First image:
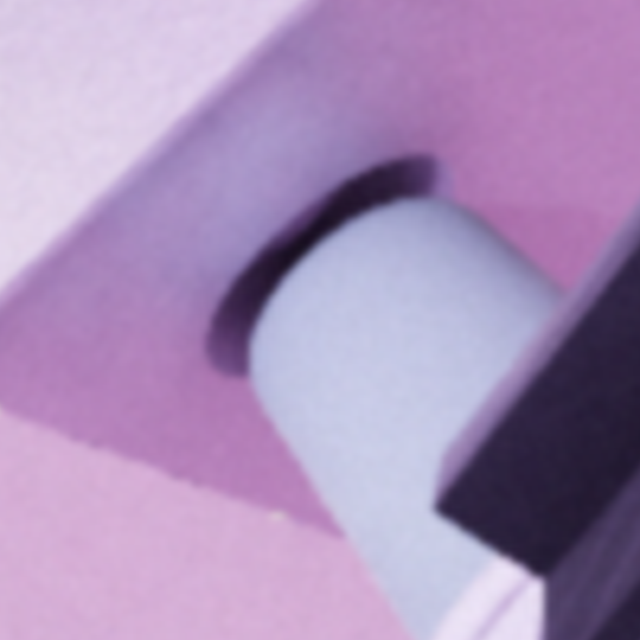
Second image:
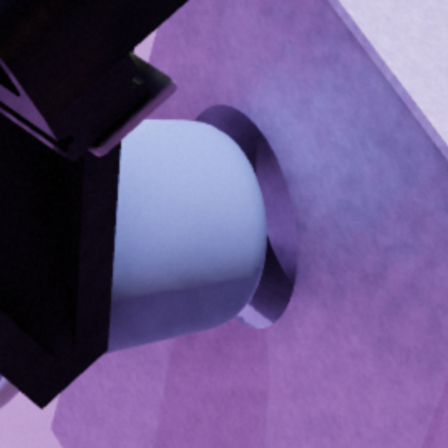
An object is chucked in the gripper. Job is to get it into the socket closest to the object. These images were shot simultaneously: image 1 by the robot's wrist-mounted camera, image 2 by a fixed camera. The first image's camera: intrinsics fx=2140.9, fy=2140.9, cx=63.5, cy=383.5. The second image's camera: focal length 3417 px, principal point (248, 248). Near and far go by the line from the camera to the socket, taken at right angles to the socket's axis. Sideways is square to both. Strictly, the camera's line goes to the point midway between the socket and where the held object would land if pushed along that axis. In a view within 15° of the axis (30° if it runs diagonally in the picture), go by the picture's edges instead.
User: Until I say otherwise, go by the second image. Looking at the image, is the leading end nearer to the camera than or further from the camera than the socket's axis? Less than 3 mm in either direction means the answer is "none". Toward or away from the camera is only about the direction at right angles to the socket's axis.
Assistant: none

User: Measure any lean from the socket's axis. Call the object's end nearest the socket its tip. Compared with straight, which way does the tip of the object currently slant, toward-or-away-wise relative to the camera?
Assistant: Away from the camera

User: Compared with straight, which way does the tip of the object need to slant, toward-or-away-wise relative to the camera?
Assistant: Toward the camera
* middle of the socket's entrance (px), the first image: (331, 269)
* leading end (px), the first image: (359, 297)
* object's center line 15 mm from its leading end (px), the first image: (459, 413)
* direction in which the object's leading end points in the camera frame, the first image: [-0.49, -0.67, 0.56]
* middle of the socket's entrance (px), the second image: (237, 217)
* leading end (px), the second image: (211, 223)
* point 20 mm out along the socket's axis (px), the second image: (91, 249)
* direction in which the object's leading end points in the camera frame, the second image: [0.80, -0.09, 0.59]
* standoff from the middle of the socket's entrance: 3.8 mm
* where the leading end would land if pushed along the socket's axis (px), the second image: (239, 217)
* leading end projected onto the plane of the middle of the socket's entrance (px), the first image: (333, 267)
